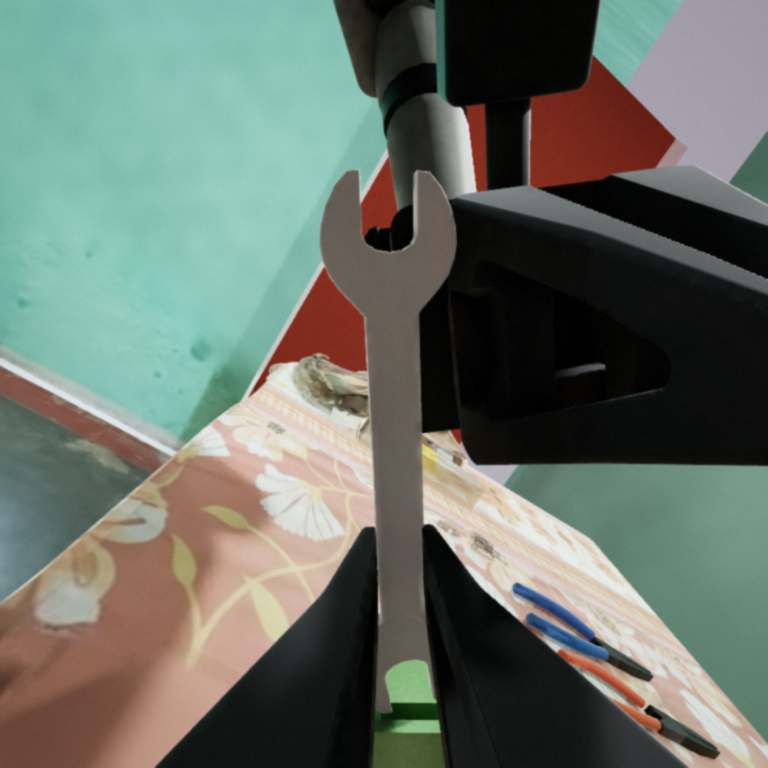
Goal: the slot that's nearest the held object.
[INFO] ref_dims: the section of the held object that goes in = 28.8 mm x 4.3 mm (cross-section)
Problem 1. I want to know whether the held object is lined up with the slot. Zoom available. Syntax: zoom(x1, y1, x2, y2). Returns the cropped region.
zoom(180, 298, 650, 768)
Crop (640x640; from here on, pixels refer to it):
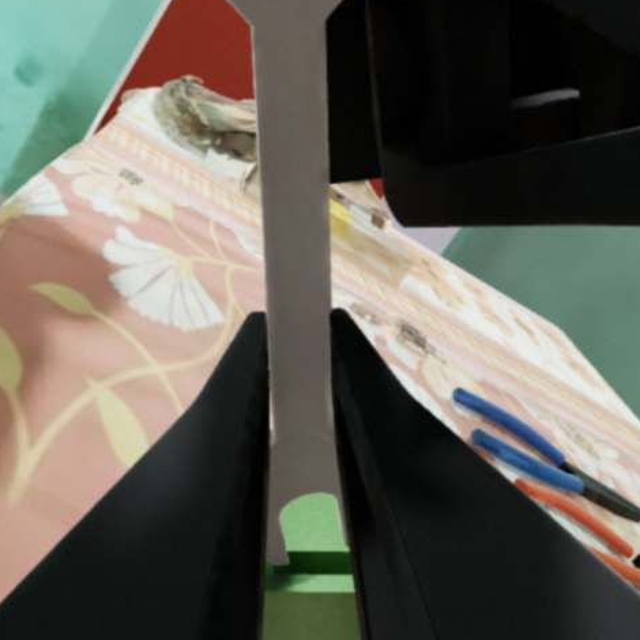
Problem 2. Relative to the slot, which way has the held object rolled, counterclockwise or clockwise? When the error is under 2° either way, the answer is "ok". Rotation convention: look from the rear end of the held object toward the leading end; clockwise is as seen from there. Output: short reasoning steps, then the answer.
Across its leading end, its midline runs from [268, 558] to [346, 542]
Matched to the slot, that would run from [267, 552] to [348, 549]
So it's rolled about 10° counterclockwise
Answer: counterclockwise
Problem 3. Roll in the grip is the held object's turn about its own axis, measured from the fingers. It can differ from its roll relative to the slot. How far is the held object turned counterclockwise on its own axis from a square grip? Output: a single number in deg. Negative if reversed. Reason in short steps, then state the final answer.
Across its leading end, its midline runs from [268, 558] to [346, 542]
Square in the fingers, that would run from [267, 552] to [348, 549]
So it's rolled about 10° counterclockwise
Answer: 10
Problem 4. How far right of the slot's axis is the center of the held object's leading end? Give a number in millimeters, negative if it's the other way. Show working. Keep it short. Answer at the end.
Leading end at [307, 550], slot at [344, 563]
Gap along the axis ≈ 2.2 mm
Pushed straight in, it lands at [307, 559]
Its miss has a component of 36.8 px left
Scale that way ≈ 4.79 px/mm
Offset = 36.8 / 4.79 = 7.7 mm
Answer: -7.7
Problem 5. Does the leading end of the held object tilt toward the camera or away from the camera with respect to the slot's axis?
away
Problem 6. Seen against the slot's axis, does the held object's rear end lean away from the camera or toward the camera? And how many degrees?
toward, 6°
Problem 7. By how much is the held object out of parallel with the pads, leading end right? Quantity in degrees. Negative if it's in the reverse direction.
1
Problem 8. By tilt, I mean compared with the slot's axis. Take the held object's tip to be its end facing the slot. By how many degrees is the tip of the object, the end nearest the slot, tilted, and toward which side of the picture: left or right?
3° to the right
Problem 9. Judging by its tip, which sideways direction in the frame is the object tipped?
Right
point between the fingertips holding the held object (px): [298, 334]
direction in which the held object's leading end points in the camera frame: [0.05, 0.97, 0.24]
